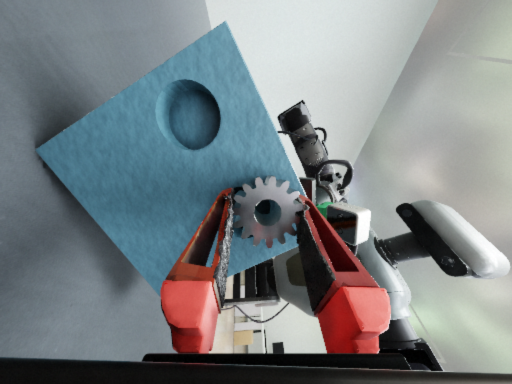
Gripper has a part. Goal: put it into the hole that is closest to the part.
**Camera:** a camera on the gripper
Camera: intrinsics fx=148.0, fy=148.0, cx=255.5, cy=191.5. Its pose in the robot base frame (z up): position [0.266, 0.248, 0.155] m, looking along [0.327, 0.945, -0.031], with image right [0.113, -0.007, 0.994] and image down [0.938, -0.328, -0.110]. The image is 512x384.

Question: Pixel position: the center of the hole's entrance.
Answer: [244, 213]

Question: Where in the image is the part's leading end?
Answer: [264, 204]

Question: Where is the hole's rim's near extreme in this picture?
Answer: [245, 186]

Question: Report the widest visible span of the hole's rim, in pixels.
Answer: 55 px

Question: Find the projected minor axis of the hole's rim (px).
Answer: 52 px

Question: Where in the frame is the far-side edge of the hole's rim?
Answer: [243, 238]

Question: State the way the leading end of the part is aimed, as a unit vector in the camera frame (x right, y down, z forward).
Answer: [-0.01, -0.11, 0.99]

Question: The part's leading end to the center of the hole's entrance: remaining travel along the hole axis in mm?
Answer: 3.6 mm

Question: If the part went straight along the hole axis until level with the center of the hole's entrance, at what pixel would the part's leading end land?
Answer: [264, 202]

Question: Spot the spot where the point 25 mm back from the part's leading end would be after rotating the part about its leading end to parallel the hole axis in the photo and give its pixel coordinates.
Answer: [267, 218]

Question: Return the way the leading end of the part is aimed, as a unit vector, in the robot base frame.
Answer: [0.22, 0.98, -0.02]

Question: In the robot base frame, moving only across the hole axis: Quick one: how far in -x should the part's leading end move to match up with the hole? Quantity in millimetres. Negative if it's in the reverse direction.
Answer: -6.9

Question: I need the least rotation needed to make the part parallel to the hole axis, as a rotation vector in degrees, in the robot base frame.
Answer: [1, 0, 7]

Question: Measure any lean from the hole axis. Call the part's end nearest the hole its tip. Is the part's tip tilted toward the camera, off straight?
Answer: No.

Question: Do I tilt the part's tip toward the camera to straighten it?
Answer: Yes.

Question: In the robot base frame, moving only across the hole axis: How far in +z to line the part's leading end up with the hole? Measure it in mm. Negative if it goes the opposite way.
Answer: -16.3

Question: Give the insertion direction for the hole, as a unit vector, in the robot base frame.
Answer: [0.09, 1.00, 0.00]

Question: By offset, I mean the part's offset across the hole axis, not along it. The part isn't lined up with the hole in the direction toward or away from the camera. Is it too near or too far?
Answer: Too near

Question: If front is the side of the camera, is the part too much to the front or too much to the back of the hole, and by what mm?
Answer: Too much to the front, 9.4 mm.
